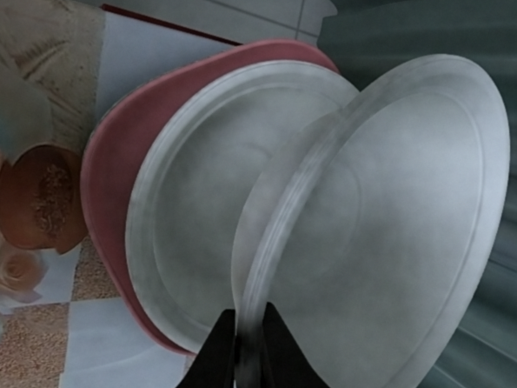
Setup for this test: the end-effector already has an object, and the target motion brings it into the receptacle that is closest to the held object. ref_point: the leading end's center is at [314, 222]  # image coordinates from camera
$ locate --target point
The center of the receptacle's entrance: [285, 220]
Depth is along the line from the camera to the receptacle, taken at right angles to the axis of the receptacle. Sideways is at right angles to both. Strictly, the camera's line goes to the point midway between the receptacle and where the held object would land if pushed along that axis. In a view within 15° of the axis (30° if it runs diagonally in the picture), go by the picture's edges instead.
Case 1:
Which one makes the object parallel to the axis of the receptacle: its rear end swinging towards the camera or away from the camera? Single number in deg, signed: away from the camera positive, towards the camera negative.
-8.5
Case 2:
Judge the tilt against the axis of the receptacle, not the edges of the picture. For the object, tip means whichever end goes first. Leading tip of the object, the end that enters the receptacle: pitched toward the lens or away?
Toward the lens
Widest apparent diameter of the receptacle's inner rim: 292 px
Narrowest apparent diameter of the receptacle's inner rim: 226 px
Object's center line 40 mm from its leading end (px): [400, 266]
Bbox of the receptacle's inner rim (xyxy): [143, 73, 386, 351]
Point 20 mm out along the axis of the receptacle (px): [313, 237]
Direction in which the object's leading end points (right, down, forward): [-0.62, -0.29, 0.73]
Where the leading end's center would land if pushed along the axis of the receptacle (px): [289, 208]
